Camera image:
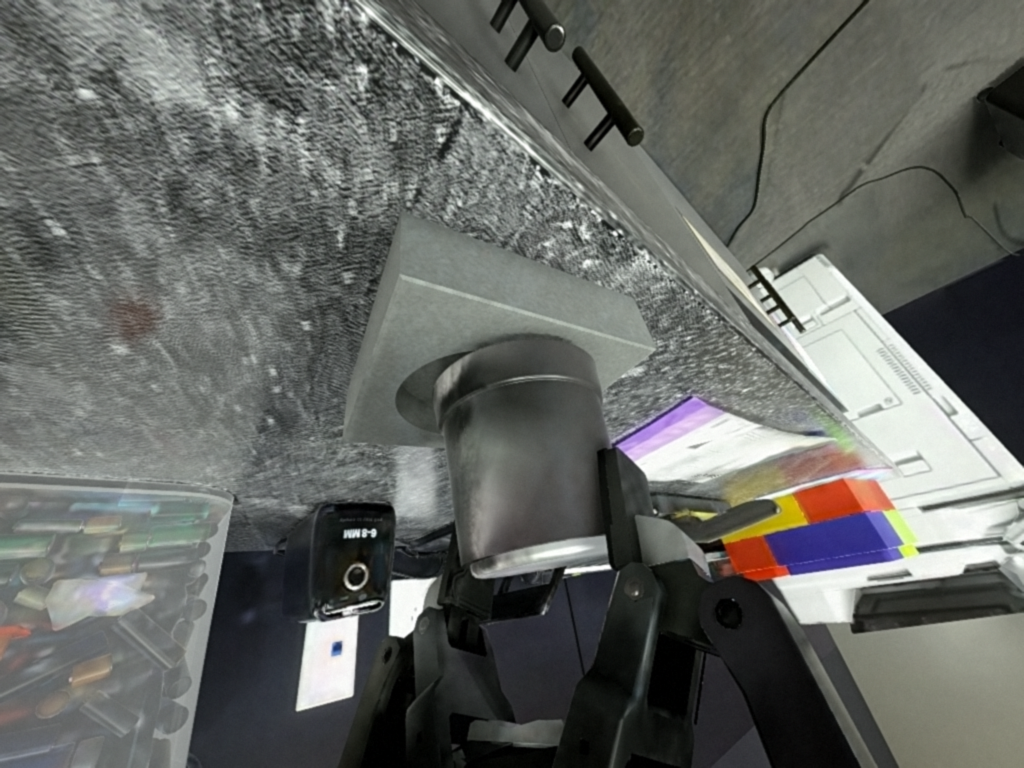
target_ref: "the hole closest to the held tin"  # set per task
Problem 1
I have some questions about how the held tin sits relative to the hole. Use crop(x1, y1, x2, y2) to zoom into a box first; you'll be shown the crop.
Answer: crop(290, 160, 730, 600)
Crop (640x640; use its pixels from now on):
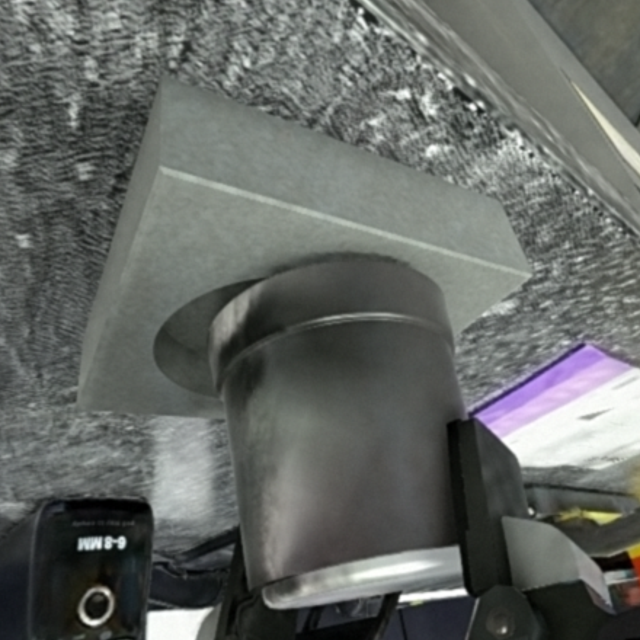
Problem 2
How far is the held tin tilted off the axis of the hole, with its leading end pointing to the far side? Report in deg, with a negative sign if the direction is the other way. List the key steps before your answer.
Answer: If it were straight, the held tin would be seen about 59° from end-on
It's seen about 60° from end-on
Its rear end leans 60 - 59 = 1° to the far side, so its leading end points to the near side
So: -1
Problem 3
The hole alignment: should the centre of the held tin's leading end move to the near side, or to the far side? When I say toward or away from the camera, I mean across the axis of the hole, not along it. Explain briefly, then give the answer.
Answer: Leading end at [328, 334], hole at [276, 350]
Gap along the axis ≈ 3.3 mm
Pushed straight in, it lands at [326, 325]
Its miss has a component of 16.9 px to the near side
Scale that way ≈ 1.57 px/mm
Offset = 16.9 / 1.57 = 10.8 mm
So: Far side
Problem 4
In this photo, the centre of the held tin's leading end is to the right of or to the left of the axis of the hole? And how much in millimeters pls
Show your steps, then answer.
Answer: Leading end at [328, 334], hole at [276, 350]
Gap along the axis ≈ 3.3 mm
Pushed straight in, it lands at [326, 325]
Its miss has a component of 52.8 px right
Scale that way ≈ 3.08 px/mm
Offset = 52.8 / 3.08 = 17.1 mm
So: 17.1 mm right
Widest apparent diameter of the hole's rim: 242 px
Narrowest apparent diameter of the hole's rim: 123 px
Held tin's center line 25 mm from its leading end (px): [341, 408]
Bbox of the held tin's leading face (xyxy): [207, 257, 446, 386]
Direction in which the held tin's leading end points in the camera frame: [-0.15, -0.85, 0.51]
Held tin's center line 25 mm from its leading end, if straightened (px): [341, 407]
